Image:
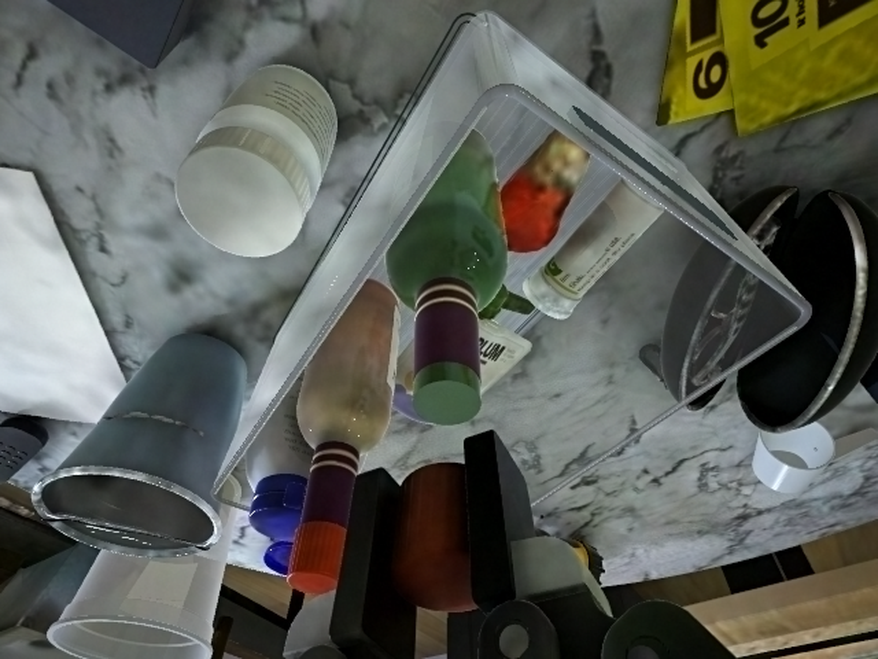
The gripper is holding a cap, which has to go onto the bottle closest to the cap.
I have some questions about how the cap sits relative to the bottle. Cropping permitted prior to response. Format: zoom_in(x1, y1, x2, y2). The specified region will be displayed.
zoom_in(190, 190, 650, 650)
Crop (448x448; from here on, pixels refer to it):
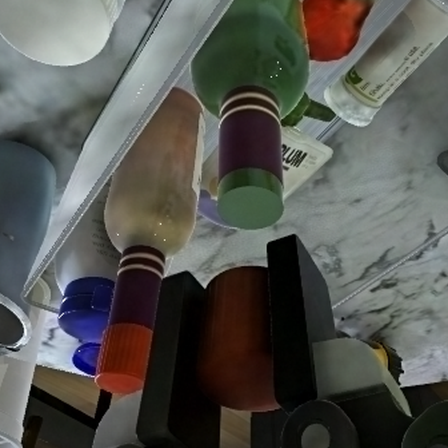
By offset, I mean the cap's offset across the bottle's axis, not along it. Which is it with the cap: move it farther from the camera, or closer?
Move it farther from the camera, 7.9 mm.
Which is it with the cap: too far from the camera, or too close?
Too close to the camera, 7.9 mm.
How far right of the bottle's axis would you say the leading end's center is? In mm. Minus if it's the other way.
0.5
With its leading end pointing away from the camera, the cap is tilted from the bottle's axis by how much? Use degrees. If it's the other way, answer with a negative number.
8.0
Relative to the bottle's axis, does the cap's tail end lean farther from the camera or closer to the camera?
Closer
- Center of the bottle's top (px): [250, 209]
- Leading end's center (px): [252, 298]
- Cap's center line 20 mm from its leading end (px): [251, 376]
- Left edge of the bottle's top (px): [216, 209]
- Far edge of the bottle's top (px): [250, 230]
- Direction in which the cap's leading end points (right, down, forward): [0.02, -0.55, 0.83]
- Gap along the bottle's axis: 34.9 mm
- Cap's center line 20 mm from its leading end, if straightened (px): [252, 382]
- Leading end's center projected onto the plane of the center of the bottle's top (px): [251, 191]
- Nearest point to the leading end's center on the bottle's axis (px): [250, 315]
